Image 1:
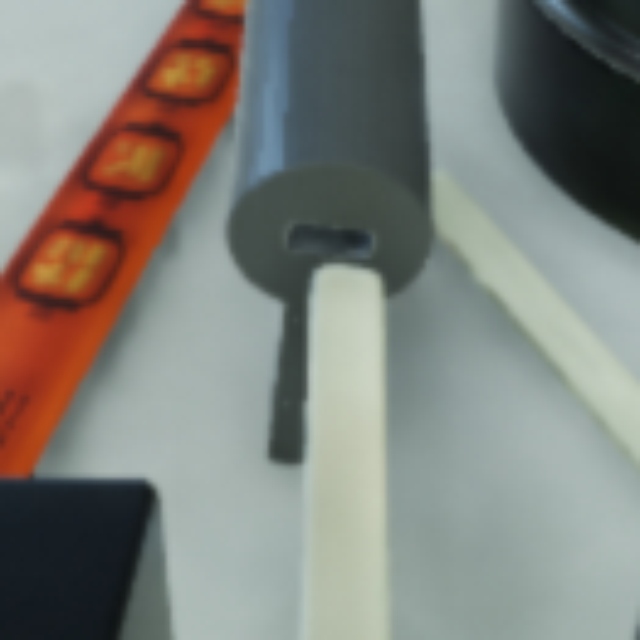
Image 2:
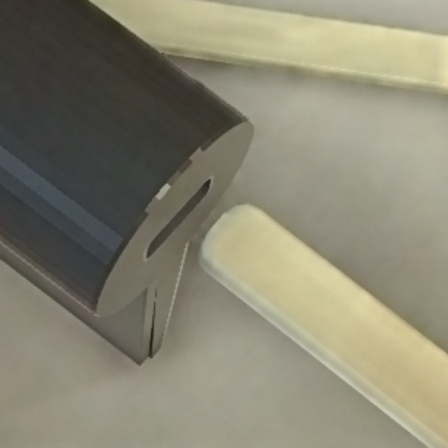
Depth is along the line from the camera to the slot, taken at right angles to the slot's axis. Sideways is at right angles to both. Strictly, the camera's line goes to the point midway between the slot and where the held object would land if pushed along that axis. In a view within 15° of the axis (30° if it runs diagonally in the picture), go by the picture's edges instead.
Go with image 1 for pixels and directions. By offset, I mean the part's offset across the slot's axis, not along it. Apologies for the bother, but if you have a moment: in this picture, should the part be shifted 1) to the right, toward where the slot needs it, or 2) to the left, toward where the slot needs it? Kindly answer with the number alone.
2
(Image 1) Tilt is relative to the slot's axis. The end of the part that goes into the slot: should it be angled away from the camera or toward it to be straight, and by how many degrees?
Away from the camera, 5.7°
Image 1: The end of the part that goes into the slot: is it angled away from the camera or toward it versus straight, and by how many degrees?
Toward the camera, 5.7°
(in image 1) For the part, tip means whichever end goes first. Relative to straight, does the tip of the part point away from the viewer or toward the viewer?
toward
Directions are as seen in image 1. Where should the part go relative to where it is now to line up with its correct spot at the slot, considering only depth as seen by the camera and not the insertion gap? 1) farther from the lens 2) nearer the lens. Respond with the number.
2
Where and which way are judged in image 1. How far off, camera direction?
2 mm too far from the camera.
